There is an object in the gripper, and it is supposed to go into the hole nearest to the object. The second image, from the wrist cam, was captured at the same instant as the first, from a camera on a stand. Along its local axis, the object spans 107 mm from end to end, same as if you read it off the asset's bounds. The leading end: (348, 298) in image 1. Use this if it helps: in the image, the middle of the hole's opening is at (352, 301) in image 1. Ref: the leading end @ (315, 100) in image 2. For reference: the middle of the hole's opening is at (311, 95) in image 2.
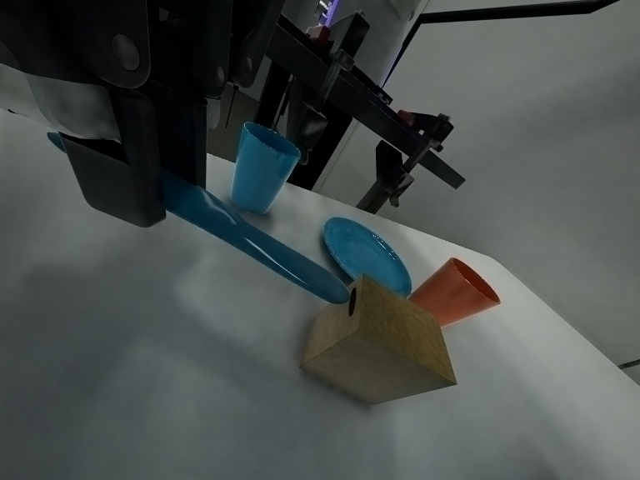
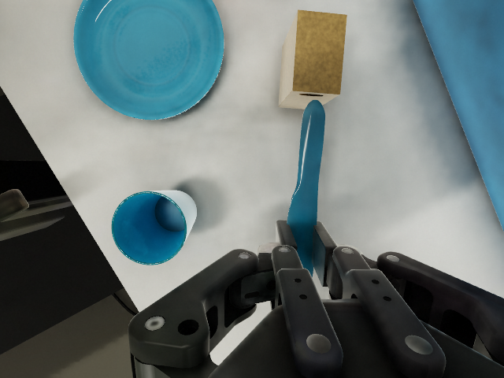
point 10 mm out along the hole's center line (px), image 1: (331, 288)
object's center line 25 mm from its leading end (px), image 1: (292, 264)
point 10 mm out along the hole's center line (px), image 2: (309, 113)
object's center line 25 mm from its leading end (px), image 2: (311, 145)
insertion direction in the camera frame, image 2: [0.06, -0.99, -0.09]
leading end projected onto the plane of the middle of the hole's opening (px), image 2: (315, 94)
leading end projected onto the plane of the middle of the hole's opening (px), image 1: (355, 302)
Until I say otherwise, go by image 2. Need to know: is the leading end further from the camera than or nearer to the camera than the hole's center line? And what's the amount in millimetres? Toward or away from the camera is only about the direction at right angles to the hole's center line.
2 mm nearer
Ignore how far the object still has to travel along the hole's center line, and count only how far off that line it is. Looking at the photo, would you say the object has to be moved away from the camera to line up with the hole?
Yes
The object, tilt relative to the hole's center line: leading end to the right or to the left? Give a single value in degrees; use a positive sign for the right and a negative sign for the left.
0
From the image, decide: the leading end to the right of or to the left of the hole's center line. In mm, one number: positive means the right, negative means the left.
2
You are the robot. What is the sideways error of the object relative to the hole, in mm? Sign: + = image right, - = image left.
+2 mm
